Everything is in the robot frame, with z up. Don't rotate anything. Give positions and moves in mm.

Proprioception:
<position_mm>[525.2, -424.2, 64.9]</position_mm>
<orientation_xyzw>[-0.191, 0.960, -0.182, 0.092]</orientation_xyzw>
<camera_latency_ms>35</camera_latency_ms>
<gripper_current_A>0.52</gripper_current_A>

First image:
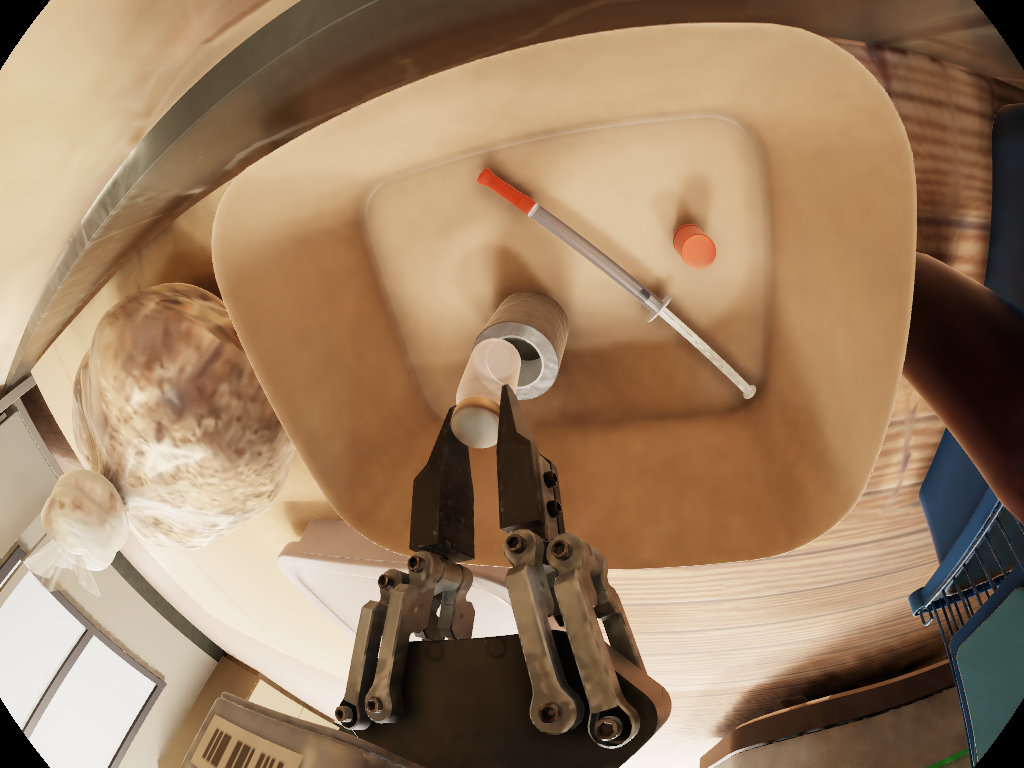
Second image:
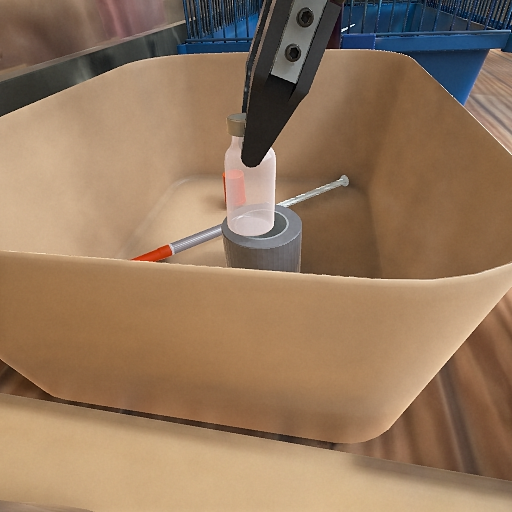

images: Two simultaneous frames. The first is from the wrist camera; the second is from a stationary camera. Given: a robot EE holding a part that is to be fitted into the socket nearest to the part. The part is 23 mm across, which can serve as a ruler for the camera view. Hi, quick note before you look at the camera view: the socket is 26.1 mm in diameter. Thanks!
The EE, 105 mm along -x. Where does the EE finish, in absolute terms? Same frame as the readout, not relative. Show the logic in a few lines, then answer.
Now at [525.2, -424.2, 64.9]
Move by [-105.0, 0.0, 0.0]
x: 525.2 - 105.0 = 420.2
y: -424.2 + 0.0 = -424.2
z: 64.9 + 0.0 = 64.9
So: [420.2, -424.2, 64.9]
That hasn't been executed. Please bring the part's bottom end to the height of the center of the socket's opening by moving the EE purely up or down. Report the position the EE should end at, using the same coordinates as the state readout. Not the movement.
[525.2, -424.2, 62.1]
